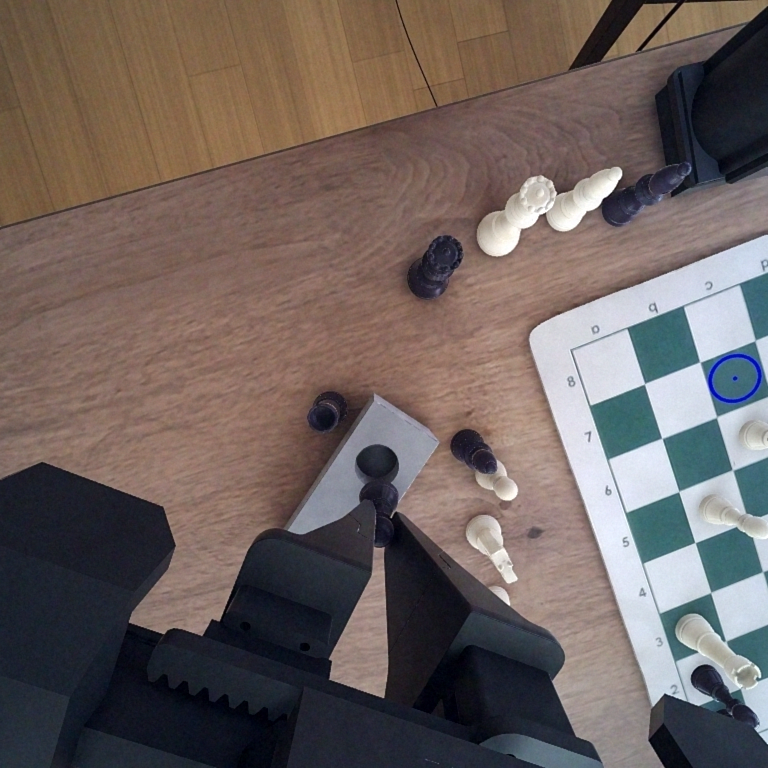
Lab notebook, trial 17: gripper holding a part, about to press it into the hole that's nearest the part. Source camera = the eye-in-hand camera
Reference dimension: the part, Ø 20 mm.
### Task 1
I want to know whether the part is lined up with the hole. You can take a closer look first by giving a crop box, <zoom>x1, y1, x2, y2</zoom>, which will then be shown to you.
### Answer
<zoom>290, 390, 440, 540</zoom>
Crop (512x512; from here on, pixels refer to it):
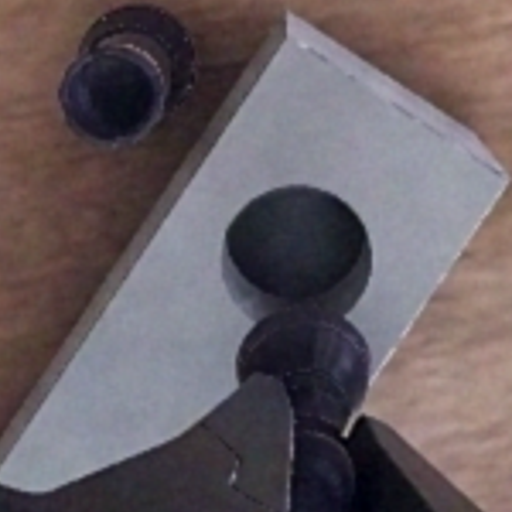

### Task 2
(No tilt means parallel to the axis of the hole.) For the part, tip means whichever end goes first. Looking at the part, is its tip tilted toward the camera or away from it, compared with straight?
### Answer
toward

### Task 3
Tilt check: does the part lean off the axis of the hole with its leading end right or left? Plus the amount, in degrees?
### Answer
1° right

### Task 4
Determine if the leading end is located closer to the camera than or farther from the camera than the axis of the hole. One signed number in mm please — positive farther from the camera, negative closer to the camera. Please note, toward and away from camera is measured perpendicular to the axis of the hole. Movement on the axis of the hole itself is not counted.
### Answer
11.1
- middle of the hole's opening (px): [296, 259]
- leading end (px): [303, 366]
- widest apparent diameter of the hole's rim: 152 px
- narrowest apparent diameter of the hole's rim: 147 px
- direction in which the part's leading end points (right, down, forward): [-0.02, -0.24, 0.97]
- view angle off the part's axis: 33°
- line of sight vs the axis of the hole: 19°
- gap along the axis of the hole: 15.0 mm
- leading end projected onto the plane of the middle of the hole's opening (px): [301, 327]
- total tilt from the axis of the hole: 9°
